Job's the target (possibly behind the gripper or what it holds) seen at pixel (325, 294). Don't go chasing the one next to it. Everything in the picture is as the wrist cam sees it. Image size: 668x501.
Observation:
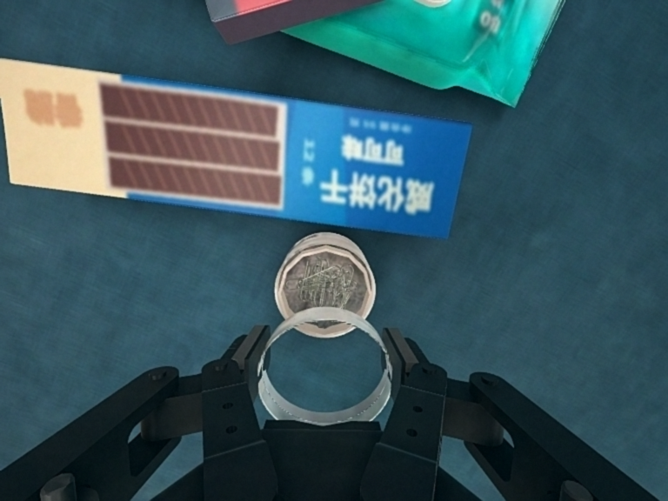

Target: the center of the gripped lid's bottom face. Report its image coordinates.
[325, 362]
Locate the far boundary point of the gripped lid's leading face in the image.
[325, 412]
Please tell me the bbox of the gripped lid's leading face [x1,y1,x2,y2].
[264, 306, 385, 412]
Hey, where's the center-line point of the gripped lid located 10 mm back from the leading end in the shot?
[325, 376]
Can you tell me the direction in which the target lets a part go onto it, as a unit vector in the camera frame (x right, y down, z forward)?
[-0.03, -0.22, 0.98]
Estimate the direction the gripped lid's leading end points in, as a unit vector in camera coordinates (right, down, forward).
[-0.02, -0.25, 0.97]
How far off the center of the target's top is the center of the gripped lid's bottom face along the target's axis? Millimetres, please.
26.7 mm
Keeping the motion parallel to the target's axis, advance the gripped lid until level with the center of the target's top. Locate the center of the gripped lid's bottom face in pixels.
[325, 334]
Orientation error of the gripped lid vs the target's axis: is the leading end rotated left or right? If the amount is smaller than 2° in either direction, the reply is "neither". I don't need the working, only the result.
neither
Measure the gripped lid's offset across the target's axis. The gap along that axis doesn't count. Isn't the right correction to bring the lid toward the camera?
Yes
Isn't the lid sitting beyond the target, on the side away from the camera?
Yes
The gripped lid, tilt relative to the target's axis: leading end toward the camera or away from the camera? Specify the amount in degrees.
2° toward
